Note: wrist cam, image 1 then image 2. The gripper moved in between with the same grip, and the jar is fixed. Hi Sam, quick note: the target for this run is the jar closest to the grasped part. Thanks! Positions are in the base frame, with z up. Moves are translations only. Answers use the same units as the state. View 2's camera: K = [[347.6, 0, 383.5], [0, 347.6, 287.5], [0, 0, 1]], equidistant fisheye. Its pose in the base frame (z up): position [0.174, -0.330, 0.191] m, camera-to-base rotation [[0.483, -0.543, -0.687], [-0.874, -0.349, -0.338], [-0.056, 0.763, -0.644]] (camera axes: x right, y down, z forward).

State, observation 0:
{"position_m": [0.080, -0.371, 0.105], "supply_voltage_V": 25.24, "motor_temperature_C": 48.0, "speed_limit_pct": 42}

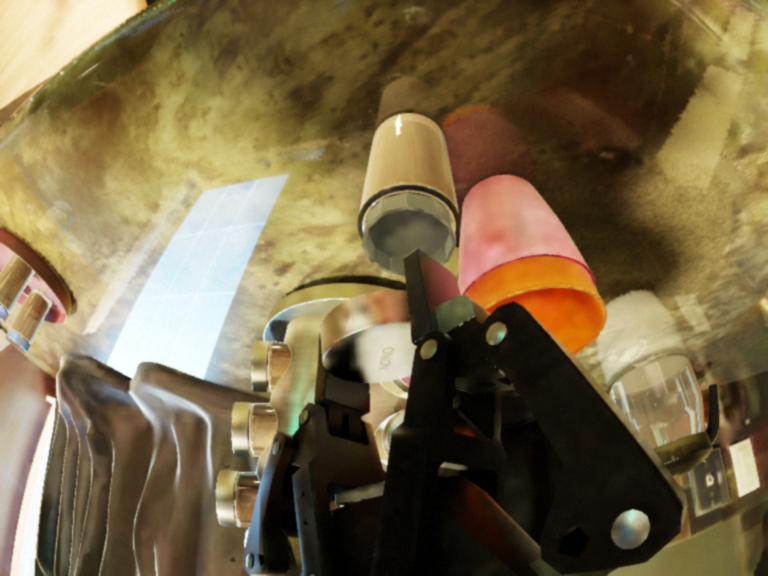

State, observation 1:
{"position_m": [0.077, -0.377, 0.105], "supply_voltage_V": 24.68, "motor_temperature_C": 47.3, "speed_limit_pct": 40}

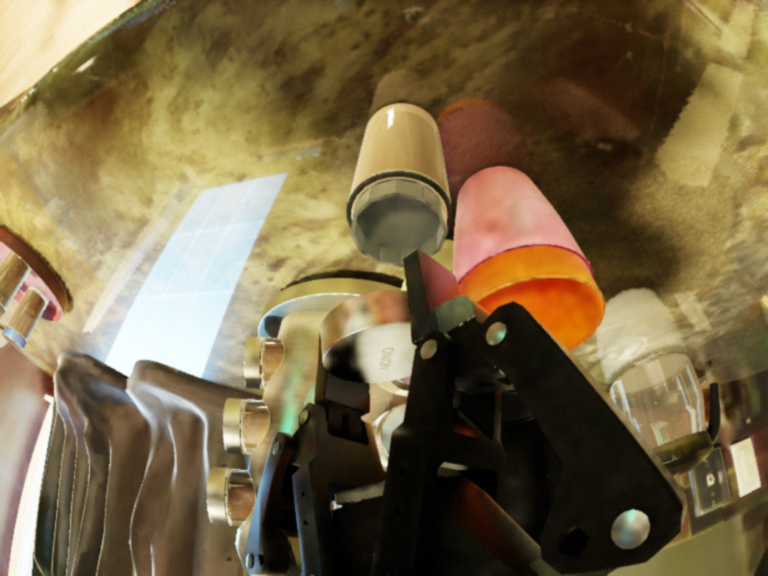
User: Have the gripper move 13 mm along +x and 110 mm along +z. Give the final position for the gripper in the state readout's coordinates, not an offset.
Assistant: [0.090, -0.377, 0.215]

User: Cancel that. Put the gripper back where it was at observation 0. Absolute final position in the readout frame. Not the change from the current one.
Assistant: [0.080, -0.371, 0.105]
